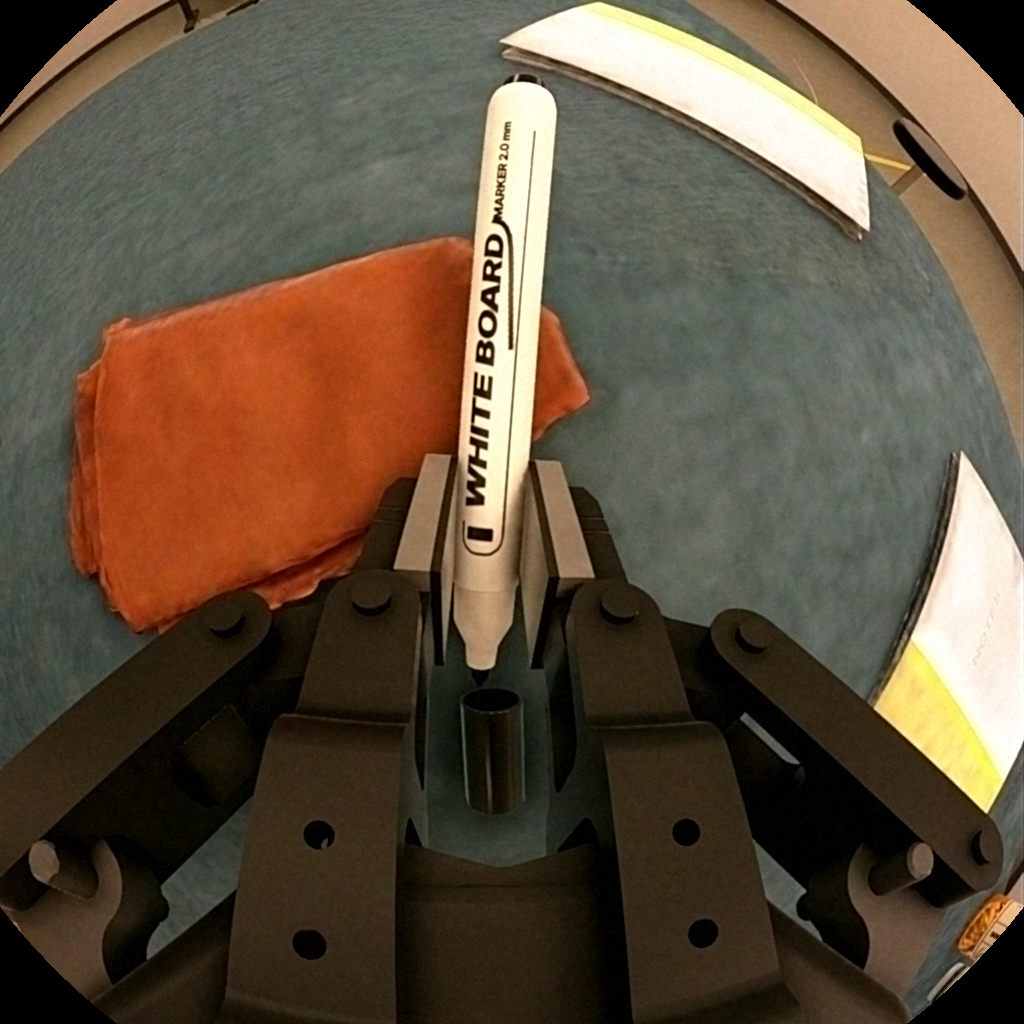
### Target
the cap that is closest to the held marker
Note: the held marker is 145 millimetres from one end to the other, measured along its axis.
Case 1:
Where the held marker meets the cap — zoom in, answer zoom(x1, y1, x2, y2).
zoom(390, 540, 600, 750)
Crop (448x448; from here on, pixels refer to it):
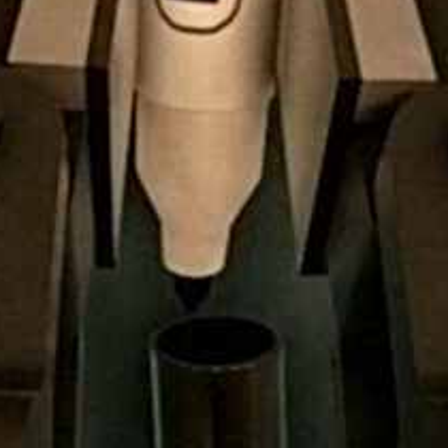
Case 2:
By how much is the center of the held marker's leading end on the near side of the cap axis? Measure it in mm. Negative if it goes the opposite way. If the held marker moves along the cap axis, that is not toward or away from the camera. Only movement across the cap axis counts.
2.1
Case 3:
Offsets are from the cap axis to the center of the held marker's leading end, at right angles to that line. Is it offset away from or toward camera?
Toward
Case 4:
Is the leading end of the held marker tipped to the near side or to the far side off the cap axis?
Far side
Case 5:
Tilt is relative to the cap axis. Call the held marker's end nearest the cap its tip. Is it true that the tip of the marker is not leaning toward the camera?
Yes
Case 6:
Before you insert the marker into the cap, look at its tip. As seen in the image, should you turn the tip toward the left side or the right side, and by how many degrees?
The right side, 4 degrees
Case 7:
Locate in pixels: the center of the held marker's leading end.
[191, 307]
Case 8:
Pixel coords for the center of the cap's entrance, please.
[215, 339]
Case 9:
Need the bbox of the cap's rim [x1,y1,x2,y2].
[158, 317, 273, 364]
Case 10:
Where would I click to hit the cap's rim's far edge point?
[214, 317]
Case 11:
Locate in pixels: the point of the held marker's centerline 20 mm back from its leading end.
[200, 143]
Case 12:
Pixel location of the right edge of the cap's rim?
[273, 337]
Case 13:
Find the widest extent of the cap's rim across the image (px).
115
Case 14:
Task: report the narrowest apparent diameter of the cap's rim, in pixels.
46
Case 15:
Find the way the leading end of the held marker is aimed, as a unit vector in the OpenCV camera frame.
[-0.07, 0.98, 0.19]
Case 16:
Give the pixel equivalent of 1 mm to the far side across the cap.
3.6
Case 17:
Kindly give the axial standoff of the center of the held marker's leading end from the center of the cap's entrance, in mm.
5.1
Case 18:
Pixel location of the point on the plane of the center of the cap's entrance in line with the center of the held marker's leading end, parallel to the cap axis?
[192, 348]
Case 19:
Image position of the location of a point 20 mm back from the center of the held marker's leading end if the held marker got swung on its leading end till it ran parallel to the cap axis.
[185, 132]
